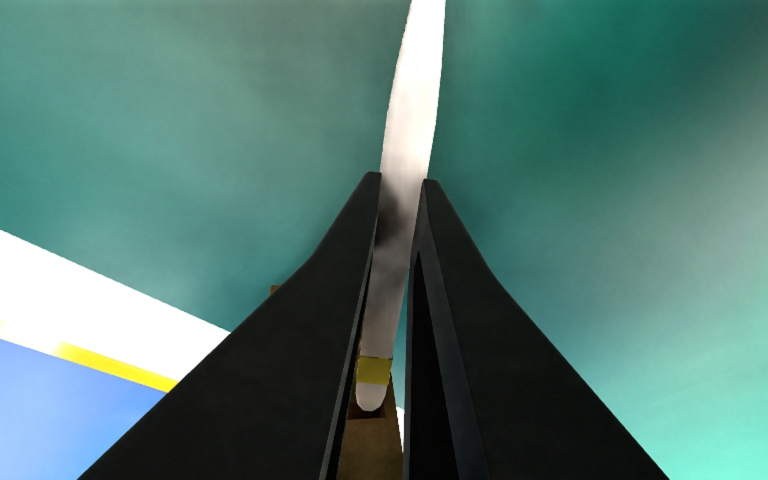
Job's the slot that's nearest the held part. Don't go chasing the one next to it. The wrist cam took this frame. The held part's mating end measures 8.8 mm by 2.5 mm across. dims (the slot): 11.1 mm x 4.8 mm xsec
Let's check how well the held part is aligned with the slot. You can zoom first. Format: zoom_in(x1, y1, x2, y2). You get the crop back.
zoom_in(290, 300, 450, 460)
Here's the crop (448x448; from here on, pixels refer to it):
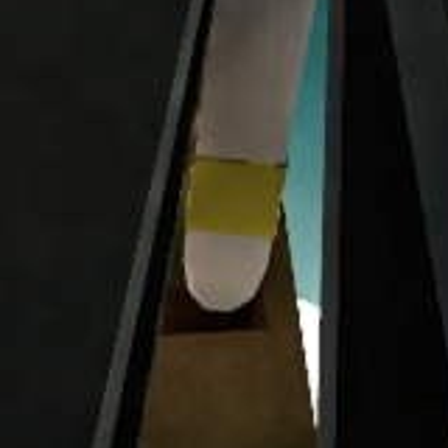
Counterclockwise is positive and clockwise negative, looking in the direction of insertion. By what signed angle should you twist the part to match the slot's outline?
+9°
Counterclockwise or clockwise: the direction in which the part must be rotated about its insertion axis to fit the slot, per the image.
counterclockwise
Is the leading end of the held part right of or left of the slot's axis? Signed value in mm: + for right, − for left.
0.8
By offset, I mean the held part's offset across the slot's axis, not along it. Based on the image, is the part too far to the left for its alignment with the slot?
No
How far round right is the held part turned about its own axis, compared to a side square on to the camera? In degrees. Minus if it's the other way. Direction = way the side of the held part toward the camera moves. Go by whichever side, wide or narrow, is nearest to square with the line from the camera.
4
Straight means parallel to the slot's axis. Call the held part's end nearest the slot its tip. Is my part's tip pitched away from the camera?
No.
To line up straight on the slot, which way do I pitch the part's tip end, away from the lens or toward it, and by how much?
Away from the lens, 15°
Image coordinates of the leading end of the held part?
x=219, y=302
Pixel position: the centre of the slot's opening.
x=209, y=309
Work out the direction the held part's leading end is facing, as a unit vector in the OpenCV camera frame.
[-0.11, 0.90, 0.42]
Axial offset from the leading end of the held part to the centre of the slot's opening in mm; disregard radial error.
1.5 mm
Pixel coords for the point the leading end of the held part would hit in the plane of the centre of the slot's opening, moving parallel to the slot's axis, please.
x=218, y=309
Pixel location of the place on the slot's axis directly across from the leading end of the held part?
x=211, y=302
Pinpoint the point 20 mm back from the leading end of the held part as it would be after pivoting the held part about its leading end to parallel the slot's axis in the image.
x=241, y=191
